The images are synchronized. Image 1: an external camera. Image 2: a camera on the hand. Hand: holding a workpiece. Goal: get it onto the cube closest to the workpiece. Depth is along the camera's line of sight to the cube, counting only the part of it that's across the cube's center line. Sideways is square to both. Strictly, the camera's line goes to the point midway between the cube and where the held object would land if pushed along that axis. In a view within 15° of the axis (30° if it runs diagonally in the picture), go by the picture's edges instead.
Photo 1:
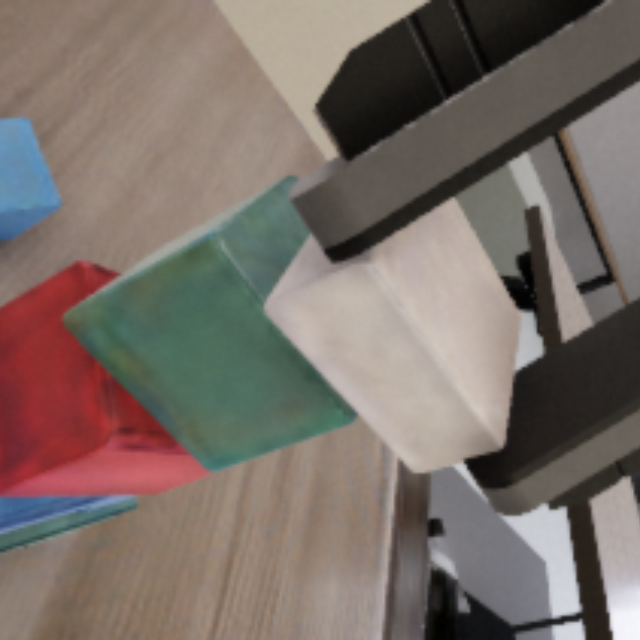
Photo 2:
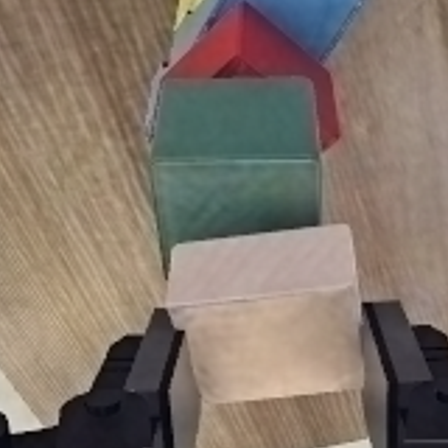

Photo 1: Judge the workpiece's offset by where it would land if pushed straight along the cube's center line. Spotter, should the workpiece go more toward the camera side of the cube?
No
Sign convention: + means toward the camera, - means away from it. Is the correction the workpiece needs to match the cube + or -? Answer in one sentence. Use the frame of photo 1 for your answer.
The correction is -.
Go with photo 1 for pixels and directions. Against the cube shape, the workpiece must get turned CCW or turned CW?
CW
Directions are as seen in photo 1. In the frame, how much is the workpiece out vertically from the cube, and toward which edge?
7.9 mm, toward the bottom edge
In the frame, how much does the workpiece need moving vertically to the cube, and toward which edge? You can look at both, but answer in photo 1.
7.9 mm, toward the top edge
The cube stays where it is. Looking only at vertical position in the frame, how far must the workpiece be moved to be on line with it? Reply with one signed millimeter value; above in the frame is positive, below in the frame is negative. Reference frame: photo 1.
+7.9 mm
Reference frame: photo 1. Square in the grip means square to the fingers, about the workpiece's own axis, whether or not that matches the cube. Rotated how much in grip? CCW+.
+7.8°
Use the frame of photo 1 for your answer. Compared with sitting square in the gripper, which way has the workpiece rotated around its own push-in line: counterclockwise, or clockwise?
It has rotated counterclockwise, by 7.8 degrees.
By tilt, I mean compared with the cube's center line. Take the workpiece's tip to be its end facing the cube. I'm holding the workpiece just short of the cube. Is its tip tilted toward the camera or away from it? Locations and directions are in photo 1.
Away from the camera.
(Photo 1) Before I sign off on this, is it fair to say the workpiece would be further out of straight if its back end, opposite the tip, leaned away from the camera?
No
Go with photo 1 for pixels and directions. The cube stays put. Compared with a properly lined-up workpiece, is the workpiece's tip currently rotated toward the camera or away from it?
The tip is rotated 5.9° away from the camera.
